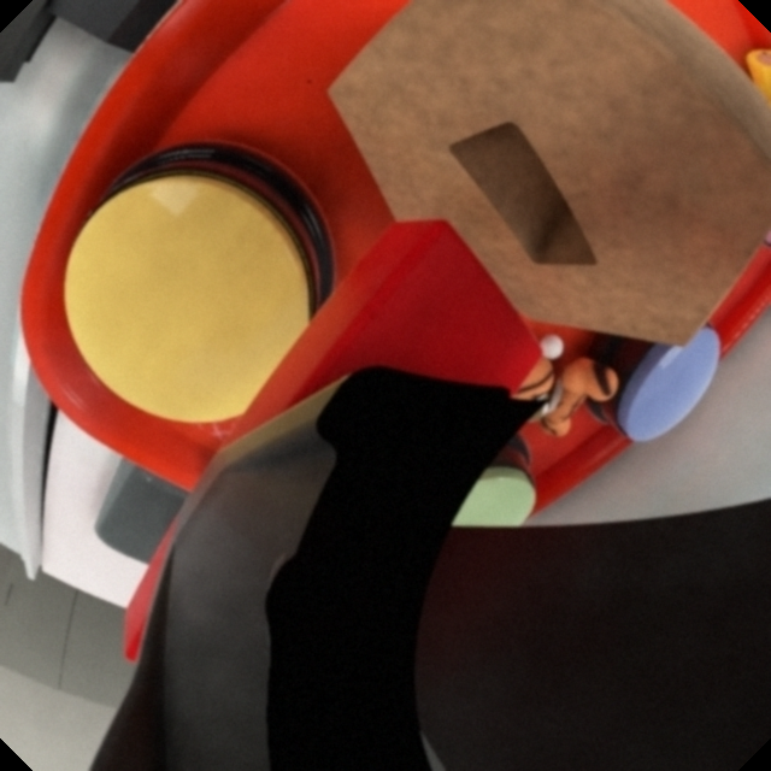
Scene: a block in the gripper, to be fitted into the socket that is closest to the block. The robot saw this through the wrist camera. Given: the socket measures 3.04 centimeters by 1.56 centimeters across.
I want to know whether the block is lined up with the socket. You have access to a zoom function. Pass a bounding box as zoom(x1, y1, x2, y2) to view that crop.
zoom(310, 70, 700, 460)
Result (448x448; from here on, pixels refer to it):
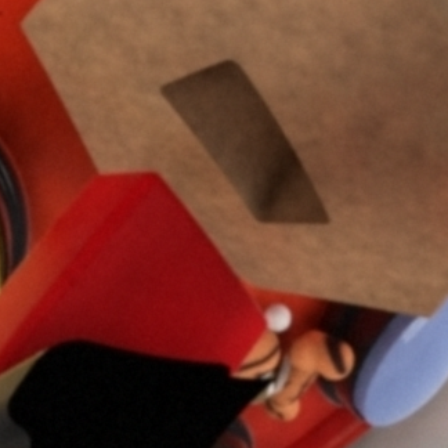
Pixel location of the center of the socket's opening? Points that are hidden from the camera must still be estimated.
(250, 153)
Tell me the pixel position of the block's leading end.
(192, 247)
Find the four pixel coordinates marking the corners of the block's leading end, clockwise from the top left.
(96, 169), (158, 164), (275, 325), (211, 299)
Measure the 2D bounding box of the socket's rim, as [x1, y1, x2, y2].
[155, 56, 332, 225]
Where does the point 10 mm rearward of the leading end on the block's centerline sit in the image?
(146, 306)
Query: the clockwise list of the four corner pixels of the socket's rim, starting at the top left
(155, 88), (234, 56), (332, 225), (257, 223)
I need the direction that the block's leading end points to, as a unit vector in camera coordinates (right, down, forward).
[0.62, -0.79, -0.03]
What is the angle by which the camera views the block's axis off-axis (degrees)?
70.2 degrees
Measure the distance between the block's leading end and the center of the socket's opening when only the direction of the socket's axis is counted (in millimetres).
19.5 mm
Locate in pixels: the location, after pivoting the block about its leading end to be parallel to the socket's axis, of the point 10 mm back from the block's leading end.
(153, 309)
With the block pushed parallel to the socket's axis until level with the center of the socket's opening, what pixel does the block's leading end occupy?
(251, 153)
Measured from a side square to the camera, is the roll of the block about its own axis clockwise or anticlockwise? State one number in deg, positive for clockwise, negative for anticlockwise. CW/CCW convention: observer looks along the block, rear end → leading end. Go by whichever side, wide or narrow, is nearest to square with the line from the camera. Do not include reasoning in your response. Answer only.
35.3
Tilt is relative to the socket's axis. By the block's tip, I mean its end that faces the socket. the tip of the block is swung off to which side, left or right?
right
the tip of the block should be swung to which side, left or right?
left
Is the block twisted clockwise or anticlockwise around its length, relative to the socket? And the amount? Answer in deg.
clockwise, 1.6 degrees
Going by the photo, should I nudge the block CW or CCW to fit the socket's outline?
Nudge it 1.6° CCW.
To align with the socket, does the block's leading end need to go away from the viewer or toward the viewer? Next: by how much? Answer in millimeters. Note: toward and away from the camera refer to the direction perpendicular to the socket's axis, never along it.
away, 0.2 mm
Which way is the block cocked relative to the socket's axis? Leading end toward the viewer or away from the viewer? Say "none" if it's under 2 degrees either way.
toward
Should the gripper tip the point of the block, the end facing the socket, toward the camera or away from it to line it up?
Away from it
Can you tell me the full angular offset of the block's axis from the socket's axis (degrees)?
8.1 degrees
